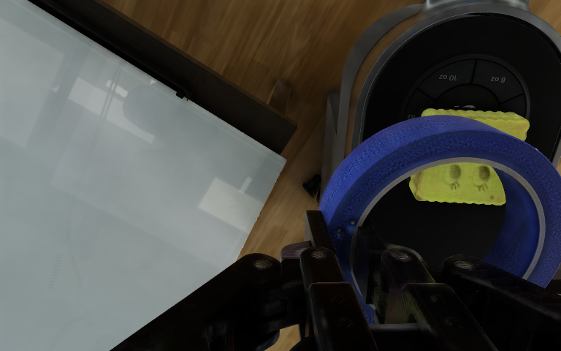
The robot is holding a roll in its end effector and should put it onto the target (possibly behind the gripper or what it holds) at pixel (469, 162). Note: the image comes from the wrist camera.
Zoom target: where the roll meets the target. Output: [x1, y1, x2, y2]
[221, 11, 561, 351]
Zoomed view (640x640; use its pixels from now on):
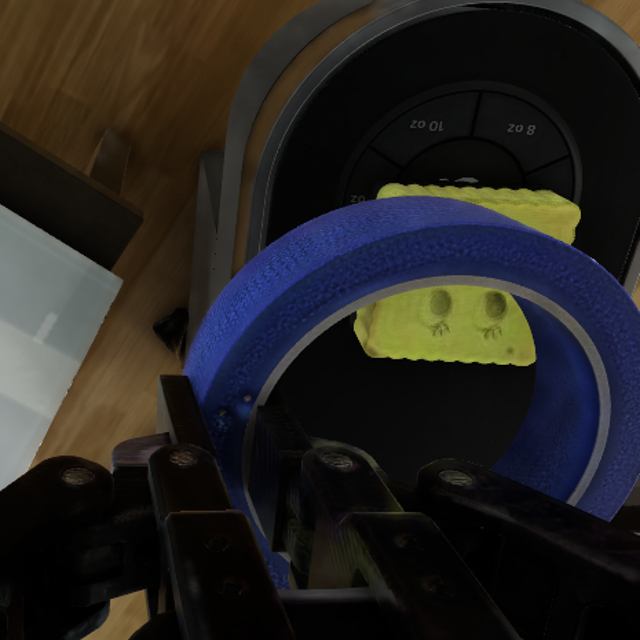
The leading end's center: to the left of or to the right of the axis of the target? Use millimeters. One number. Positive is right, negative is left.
-30.5
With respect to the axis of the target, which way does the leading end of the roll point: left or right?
left
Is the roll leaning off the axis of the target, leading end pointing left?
yes
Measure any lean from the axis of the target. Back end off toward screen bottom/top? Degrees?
Toward screen top, 3°
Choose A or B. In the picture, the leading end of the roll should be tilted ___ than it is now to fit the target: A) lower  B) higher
B
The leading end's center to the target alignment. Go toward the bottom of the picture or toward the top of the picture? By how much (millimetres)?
up, 16.7 mm
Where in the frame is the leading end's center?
[382, 397]
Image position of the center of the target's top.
[467, 285]
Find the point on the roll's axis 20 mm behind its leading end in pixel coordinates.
[416, 440]
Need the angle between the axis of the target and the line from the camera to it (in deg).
30°
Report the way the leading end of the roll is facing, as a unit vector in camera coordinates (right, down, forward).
[-0.03, -0.36, 0.93]
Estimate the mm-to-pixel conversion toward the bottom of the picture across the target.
3.3
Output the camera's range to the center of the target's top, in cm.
23.0 cm
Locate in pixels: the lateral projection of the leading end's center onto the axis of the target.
[523, 342]
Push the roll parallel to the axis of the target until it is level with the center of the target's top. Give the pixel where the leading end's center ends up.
[350, 334]
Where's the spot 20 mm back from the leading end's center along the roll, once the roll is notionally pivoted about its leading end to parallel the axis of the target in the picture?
[406, 443]
